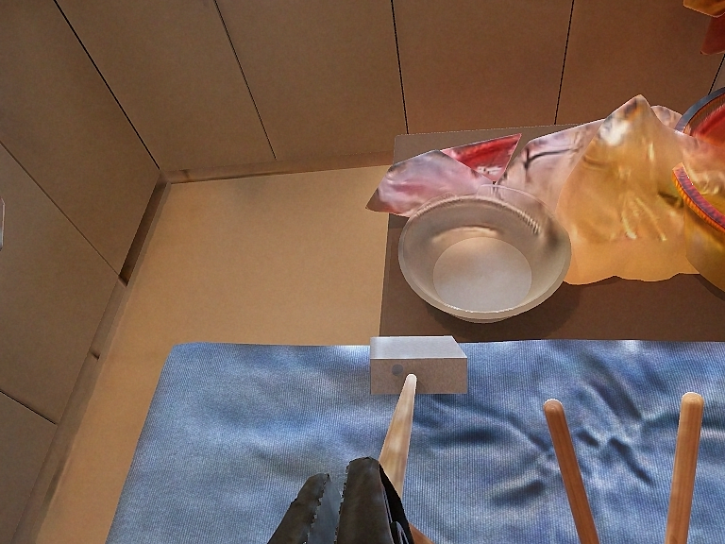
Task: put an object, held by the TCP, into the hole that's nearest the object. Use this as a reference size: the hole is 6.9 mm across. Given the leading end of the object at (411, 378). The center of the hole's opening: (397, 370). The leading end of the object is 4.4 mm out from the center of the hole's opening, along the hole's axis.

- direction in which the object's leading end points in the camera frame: [0.12, 0.03, 0.99]
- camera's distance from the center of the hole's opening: 31.7 cm
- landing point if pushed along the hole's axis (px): (410, 376)
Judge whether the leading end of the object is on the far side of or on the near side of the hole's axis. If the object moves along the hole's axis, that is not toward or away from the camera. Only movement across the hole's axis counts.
far side
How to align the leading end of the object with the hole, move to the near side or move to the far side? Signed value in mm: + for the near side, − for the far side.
5.2
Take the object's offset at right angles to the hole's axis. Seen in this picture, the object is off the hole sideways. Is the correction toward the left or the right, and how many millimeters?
Toward the left, 6.4 mm
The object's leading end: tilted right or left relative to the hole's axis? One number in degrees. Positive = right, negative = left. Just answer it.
4
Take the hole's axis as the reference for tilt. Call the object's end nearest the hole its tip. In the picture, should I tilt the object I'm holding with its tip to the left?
Yes
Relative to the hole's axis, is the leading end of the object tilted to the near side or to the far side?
far side
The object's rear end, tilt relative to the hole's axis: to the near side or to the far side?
near side
